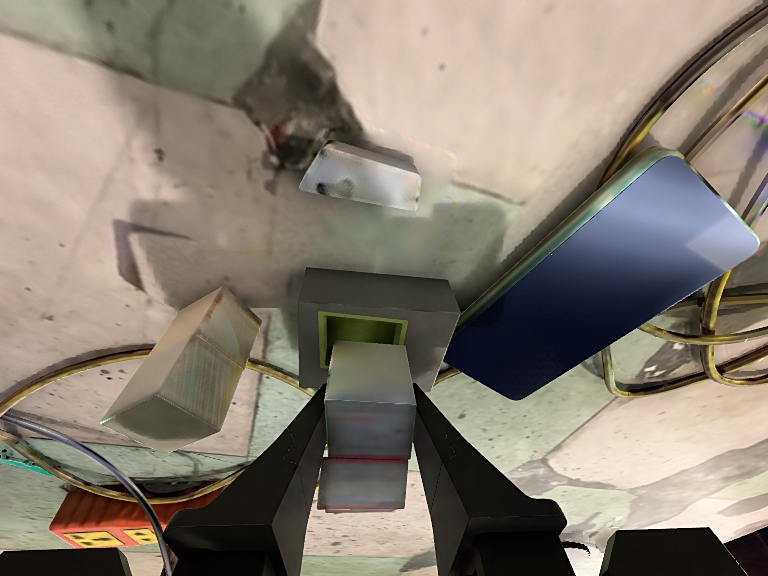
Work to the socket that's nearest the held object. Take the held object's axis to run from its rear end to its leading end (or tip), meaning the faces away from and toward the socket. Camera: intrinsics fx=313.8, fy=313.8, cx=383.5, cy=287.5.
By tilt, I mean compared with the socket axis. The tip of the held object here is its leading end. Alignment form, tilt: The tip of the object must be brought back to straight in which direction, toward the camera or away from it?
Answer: The tip must be brought back 12° toward the camera.
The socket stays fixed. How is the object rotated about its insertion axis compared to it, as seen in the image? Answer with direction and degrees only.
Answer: counterclockwise 3 degrees
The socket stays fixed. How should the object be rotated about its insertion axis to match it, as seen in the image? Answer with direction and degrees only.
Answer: clockwise 3 degrees
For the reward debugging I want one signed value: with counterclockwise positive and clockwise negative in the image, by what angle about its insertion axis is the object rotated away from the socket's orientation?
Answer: 3°
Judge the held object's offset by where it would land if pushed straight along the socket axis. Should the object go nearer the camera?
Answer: Yes
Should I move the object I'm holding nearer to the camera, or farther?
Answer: I should move it nearer.
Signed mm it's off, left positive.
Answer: -4.2 mm
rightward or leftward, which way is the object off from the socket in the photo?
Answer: rightward
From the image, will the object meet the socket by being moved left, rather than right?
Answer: Yes
